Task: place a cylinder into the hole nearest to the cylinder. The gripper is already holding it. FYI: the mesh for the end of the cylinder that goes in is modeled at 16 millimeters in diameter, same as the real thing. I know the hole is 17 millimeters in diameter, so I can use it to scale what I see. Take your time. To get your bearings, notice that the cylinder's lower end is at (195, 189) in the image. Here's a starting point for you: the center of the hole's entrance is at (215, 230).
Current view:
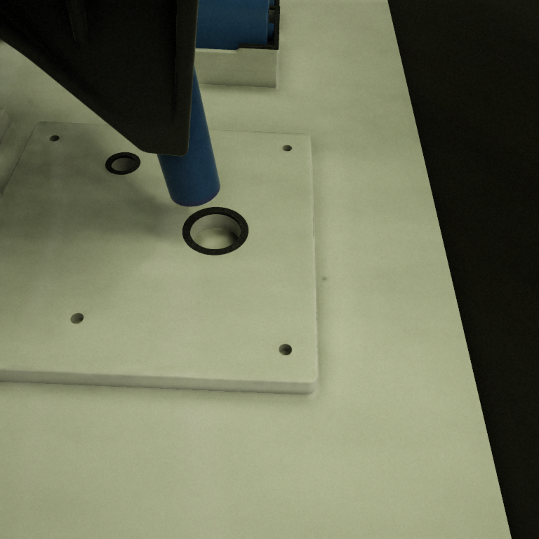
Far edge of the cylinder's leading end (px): (194, 172)
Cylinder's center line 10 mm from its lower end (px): (188, 164)
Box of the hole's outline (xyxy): [190, 212, 240, 249]
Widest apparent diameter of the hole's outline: 51 px
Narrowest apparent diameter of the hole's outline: 37 px
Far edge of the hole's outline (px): (213, 212)
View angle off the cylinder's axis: 49°
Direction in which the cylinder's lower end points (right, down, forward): [0.10, 0.63, 0.77]
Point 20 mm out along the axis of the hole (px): (212, 185)
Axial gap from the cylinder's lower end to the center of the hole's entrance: 18.7 mm
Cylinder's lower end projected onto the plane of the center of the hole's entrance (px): (199, 230)
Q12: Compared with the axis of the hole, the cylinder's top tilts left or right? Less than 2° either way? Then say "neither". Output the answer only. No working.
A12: Left
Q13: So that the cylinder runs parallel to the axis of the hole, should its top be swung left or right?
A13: Right
